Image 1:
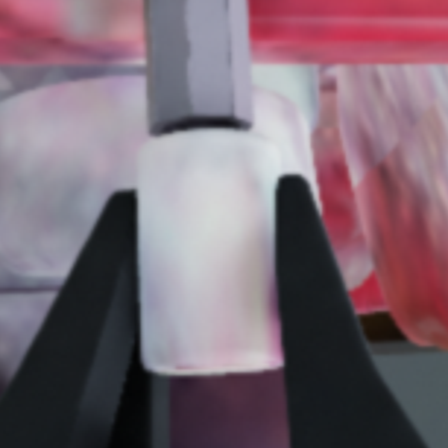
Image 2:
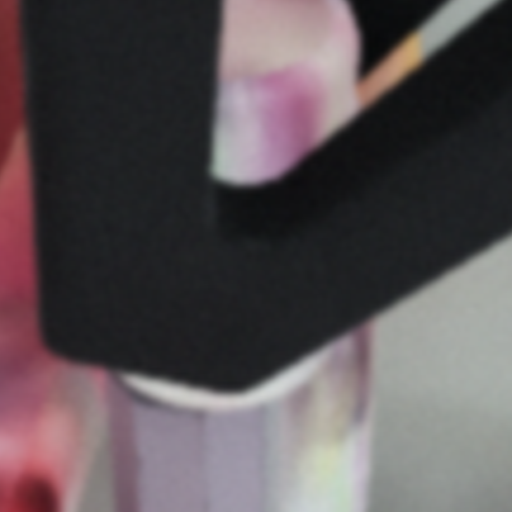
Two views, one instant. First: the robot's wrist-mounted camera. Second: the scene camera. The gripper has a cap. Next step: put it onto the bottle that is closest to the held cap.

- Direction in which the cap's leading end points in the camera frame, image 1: [-0.04, -0.97, 0.22]
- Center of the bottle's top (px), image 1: (201, 129)
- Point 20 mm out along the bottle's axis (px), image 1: (209, 295)
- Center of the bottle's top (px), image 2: (191, 353)
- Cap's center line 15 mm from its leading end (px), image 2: (217, 162)

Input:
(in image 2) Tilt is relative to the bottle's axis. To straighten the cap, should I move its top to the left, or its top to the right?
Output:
Top to the left

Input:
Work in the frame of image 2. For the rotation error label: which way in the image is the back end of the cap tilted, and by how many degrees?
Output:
Right, 1.6°

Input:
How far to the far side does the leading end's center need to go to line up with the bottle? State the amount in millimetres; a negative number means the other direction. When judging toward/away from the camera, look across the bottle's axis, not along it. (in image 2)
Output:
1

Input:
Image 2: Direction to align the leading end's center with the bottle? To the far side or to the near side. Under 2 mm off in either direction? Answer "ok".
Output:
ok
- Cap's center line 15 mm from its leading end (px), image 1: (213, 272)
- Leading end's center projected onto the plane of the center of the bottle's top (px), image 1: (207, 125)

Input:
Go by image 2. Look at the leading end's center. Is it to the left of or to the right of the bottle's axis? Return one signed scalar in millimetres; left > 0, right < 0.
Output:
-2

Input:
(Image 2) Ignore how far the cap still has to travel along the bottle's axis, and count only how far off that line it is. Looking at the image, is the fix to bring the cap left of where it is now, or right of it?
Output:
The fix is to bring it left.
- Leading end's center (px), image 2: (214, 334)
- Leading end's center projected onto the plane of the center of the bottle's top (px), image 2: (214, 360)
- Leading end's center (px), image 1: (208, 146)

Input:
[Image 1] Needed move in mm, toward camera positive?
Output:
-2 mm

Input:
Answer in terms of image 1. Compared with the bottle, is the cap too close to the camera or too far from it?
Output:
Too close
